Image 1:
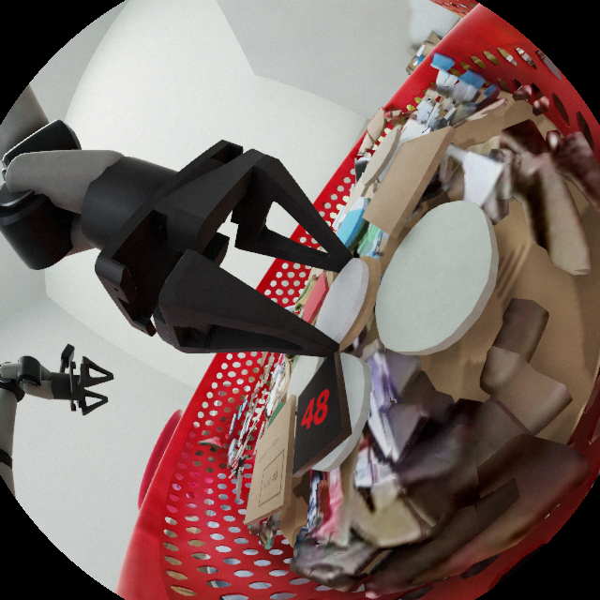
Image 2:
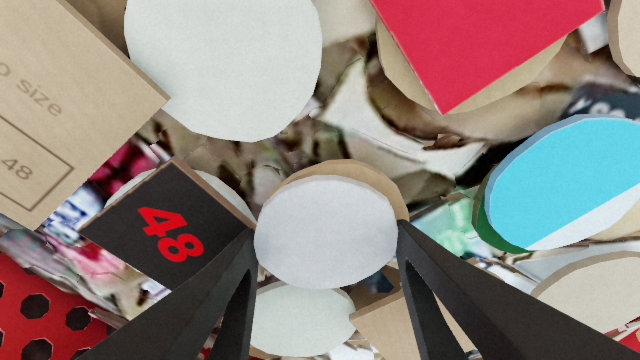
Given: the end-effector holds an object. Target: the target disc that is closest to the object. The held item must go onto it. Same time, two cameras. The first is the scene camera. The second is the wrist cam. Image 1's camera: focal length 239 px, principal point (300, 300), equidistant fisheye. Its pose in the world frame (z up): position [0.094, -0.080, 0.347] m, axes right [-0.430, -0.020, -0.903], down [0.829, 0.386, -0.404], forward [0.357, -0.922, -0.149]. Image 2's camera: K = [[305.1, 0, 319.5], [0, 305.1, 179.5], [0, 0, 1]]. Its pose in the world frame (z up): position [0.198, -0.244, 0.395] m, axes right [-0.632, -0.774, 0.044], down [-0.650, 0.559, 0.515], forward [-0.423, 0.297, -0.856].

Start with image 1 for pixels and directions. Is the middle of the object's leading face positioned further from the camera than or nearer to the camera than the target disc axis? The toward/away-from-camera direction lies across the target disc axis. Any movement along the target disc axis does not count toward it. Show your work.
Image 1: leading end at (342, 304), target disc at (346, 301)
Image 2: leading end at (326, 236), target disc at (334, 230)
Let g be the gap along the axis, d the offset away from image 1's camera, and s the offset downward in image 1
s ≈ 2.3 mm
In image 1 it looks 1.3 mm out along the axis: 0.95 g + 0.32 d = 1.3
In image 2 it looks 1.7 mm out along the axis: 0.65 g - 0.58 d - 0.49 s = 1.7
Solving: g = 2.2 mm, d = -2.4 mm
So: Nearer
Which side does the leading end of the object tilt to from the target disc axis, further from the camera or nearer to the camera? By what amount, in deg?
0°
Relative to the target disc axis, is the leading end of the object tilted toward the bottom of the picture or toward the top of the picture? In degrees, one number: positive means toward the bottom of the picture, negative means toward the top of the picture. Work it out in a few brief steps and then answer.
Leading end at (342, 304)
10 mm back along its center line: (326, 296)
If it were straight, that would be at (326, 296)
The difference has a component of 0.2 px toward the top of the picture
At about 1.86 px/mm, that's 0.2 / 1.86 = 0.1 mm
Its tail end leans asin(0.1 / 10) = 1° that way, so its leading end points toward the bottom of the picture
So: +1
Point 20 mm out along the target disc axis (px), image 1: (314, 286)
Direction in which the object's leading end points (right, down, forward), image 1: [0.90, 0.41, 0.15]
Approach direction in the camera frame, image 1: [0.90, 0.40, 0.15]
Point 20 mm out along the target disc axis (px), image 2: (339, 270)
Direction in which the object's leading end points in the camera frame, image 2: [-0.05, -0.52, 0.85]
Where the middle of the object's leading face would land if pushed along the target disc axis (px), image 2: (325, 232)
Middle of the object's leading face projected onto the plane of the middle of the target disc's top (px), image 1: (345, 305)
